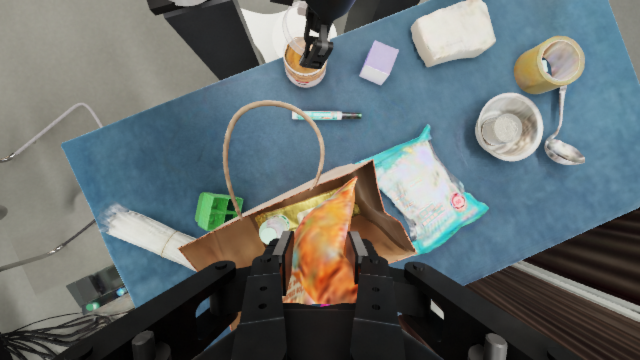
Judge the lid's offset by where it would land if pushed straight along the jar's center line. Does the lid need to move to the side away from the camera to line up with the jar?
No

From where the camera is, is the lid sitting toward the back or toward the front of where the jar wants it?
back

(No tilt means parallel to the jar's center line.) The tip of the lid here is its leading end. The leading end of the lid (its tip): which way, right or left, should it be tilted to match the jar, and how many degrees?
Right, 27°
